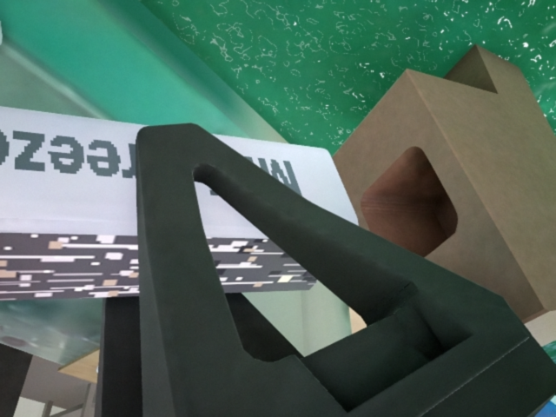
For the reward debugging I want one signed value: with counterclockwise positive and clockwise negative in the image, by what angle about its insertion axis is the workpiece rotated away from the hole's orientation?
2.5°

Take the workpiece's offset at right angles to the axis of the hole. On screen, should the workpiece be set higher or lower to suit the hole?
higher

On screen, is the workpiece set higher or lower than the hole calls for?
lower

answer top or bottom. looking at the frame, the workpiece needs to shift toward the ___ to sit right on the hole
top

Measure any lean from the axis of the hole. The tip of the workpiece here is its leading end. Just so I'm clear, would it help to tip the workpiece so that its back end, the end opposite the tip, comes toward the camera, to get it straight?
Yes
